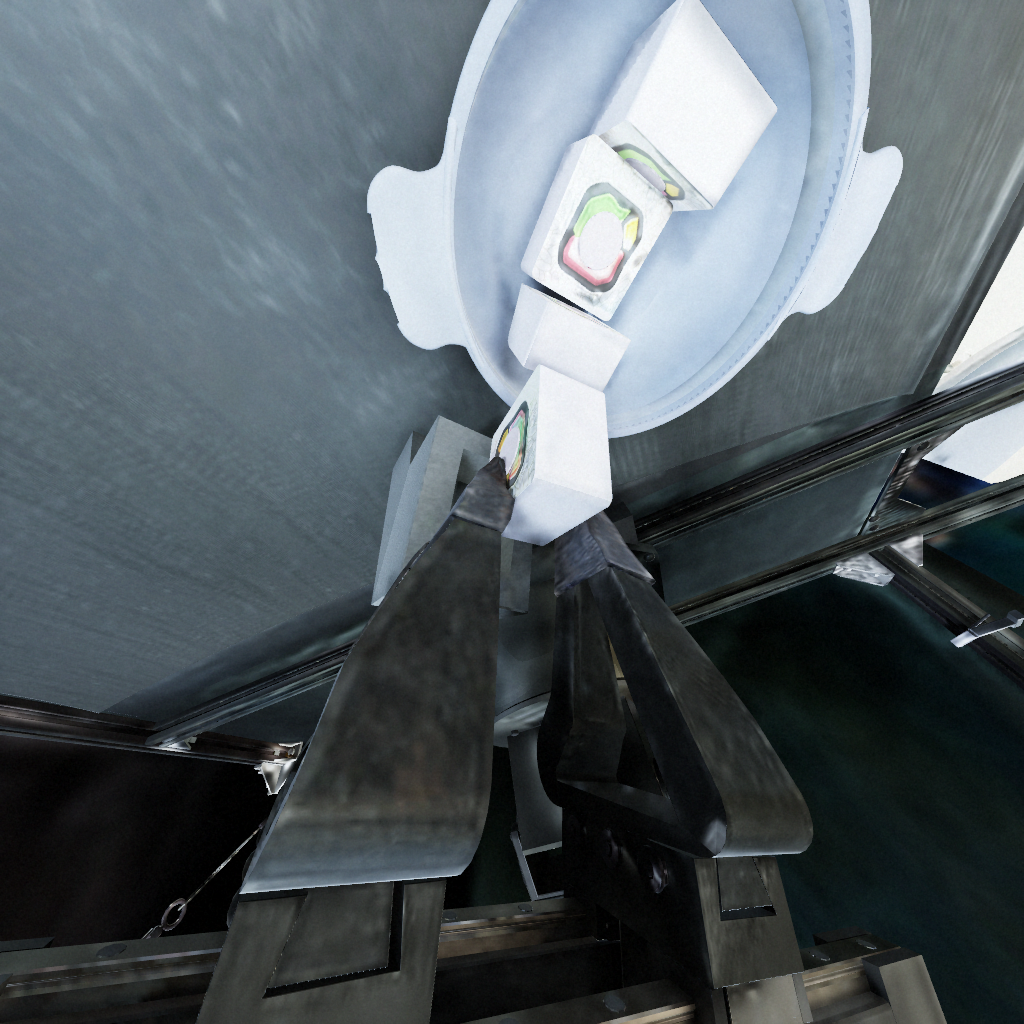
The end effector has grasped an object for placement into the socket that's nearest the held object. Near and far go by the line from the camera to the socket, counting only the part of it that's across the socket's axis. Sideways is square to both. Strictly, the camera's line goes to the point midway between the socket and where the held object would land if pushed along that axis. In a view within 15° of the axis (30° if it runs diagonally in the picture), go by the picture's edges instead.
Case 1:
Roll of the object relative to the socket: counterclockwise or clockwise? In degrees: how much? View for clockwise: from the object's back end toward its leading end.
Counterclockwise, 1°

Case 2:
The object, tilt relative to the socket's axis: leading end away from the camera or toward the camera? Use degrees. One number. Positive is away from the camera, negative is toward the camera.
4

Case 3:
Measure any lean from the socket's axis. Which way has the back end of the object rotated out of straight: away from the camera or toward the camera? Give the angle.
Toward the camera, 4°

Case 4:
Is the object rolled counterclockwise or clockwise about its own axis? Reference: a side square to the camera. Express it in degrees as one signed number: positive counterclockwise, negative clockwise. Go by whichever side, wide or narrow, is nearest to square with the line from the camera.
33

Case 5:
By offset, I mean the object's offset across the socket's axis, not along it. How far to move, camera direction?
10.8 mm toward the camera.

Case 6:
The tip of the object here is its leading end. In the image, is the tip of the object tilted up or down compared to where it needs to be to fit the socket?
down

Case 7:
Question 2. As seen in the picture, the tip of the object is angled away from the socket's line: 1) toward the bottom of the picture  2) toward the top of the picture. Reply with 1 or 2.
1

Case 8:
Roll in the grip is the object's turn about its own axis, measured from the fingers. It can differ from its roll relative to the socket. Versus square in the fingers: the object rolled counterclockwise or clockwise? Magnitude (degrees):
Counterclockwise, 4°

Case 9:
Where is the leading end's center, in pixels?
x=515, y=490

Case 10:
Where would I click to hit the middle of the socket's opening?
x=485, y=508

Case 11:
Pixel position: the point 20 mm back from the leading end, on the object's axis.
x=542, y=461

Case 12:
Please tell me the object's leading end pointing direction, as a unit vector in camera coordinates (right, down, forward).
[-0.41, 0.38, 0.83]

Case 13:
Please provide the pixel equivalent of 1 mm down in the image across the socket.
2.9

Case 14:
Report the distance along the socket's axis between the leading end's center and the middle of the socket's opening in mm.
6.1 mm

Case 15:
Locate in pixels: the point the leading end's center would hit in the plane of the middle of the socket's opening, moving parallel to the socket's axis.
x=507, y=496
